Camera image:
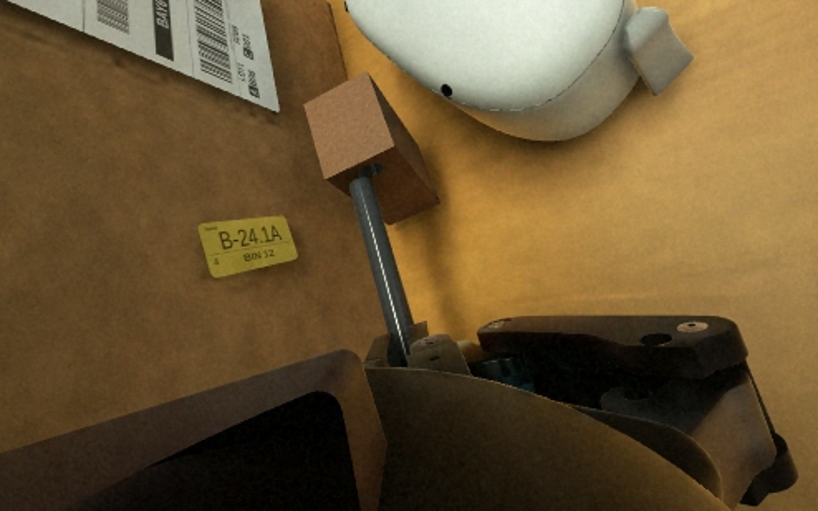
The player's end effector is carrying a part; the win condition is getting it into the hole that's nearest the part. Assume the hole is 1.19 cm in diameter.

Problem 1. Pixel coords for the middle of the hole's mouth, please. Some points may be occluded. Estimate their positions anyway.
(370, 171)
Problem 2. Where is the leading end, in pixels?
(359, 182)
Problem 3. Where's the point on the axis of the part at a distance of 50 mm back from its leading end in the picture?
(388, 281)
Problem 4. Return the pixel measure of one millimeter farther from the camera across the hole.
1.0
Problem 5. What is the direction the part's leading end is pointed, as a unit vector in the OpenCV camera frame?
[-0.26, -0.85, 0.46]
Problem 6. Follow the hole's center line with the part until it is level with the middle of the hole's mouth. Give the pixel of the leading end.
(358, 177)
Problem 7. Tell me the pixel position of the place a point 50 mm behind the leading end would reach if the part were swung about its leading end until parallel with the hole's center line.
(391, 282)
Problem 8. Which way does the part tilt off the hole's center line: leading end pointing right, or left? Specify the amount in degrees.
Right, 1 deg
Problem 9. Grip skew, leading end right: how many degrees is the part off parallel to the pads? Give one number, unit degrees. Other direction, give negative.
0
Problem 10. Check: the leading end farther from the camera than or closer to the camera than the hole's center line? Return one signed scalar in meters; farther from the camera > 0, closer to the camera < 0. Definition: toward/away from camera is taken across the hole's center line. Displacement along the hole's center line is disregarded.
0.0021
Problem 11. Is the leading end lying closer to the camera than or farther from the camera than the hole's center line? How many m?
Farther, 0.0021 m
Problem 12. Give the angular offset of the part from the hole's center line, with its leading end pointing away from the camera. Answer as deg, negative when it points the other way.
4
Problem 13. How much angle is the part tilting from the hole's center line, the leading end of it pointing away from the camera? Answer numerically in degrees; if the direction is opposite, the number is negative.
4
